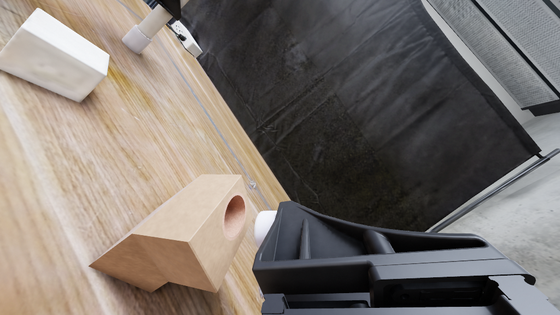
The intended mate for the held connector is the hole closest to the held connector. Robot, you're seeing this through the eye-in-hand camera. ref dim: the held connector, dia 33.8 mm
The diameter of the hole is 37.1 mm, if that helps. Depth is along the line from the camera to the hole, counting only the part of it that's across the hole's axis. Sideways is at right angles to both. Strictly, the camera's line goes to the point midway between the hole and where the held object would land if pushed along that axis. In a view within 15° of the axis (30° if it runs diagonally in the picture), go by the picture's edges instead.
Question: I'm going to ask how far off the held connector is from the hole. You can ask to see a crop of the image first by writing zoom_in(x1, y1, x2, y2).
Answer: zoom_in(200, 180, 310, 290)
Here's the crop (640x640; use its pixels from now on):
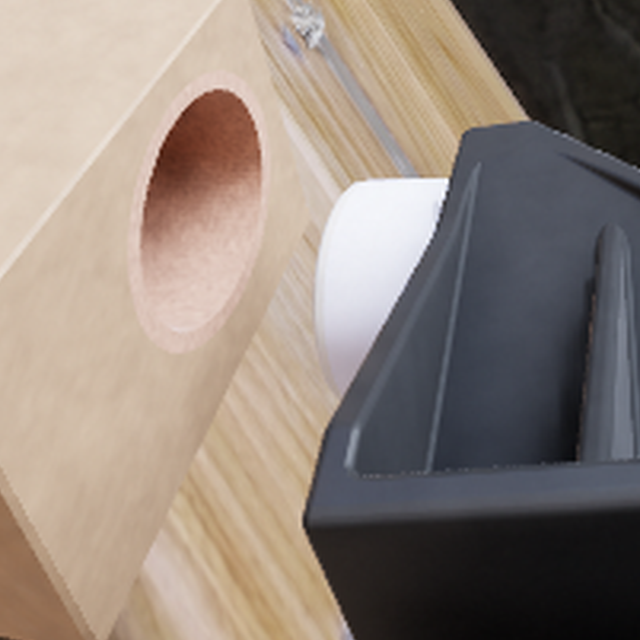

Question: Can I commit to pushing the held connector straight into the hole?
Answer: Not yet. Tilt the held connector's rear end 5° toward the bottom of the picture and 4° to the far side, pivoting on its leading end. Move the held connector 10.3 mm toward the top of the picture and 11.3 mm to the near side. Then push it straight in.
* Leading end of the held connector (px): (359, 289)
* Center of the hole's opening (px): (208, 205)
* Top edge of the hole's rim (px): (229, 91)
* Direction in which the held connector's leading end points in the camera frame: [-0.94, 0.12, 0.31]
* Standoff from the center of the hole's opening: 23.5 mm
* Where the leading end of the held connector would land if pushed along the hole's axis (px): (229, 275)
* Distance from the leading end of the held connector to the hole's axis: 15.3 mm
